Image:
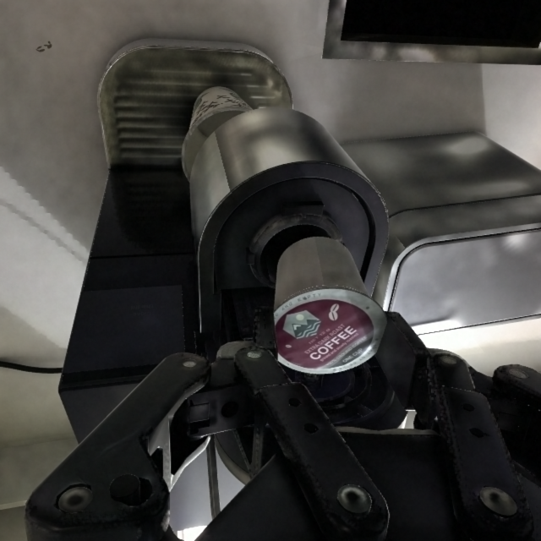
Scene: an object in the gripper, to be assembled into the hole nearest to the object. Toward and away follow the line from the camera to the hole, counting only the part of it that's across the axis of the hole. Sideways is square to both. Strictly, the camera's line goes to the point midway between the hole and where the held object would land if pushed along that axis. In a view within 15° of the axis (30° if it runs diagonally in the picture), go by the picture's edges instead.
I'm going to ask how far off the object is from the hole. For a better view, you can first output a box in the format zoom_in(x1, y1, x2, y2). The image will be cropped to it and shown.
zoom_in(120, 70, 430, 380)
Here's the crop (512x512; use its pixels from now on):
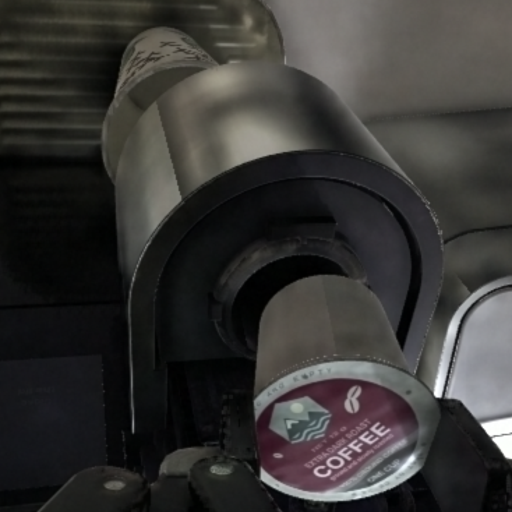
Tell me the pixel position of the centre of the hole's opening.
[294, 309]
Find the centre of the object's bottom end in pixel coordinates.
[321, 326]
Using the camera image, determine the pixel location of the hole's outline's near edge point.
[272, 261]
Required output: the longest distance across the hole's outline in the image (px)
128
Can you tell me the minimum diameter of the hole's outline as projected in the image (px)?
97
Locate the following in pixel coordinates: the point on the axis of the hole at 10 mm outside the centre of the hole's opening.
[301, 326]
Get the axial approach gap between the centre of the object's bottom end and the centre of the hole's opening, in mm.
38
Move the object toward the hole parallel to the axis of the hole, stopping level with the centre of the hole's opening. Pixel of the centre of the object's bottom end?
[290, 256]
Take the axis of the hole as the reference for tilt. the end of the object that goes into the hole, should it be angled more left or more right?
left
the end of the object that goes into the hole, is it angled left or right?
right
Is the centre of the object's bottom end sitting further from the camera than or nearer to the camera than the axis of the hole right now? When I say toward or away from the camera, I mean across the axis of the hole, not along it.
nearer
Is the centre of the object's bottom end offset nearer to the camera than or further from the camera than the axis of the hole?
nearer
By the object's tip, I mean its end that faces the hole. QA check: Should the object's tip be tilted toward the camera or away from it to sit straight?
The tip should be tilted 5° toward the camera.
